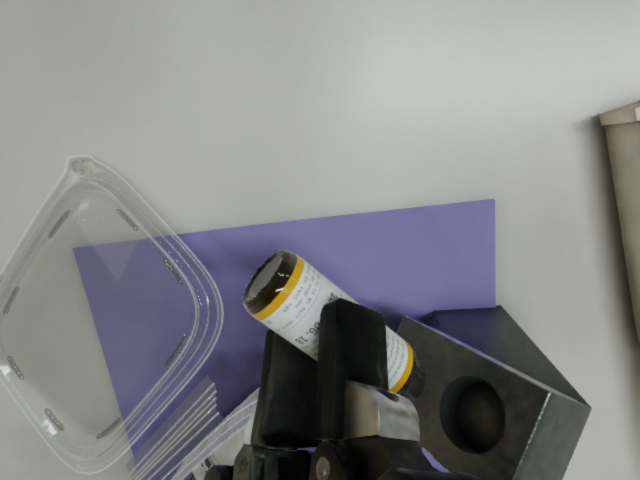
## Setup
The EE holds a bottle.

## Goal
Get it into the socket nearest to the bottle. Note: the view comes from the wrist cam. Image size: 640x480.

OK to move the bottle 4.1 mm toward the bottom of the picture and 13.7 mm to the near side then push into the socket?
No. Tilt the bottle's back end 16 degrees toward the bottom of the picture and 6 degrees to the near side, pivoting on its leading end. Then make that move, and push it straight in.
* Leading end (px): (406, 382)
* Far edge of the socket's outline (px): (439, 403)
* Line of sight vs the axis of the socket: 32 degrees
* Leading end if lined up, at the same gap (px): (434, 403)
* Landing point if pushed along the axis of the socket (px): (440, 393)
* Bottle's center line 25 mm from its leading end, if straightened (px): (358, 368)
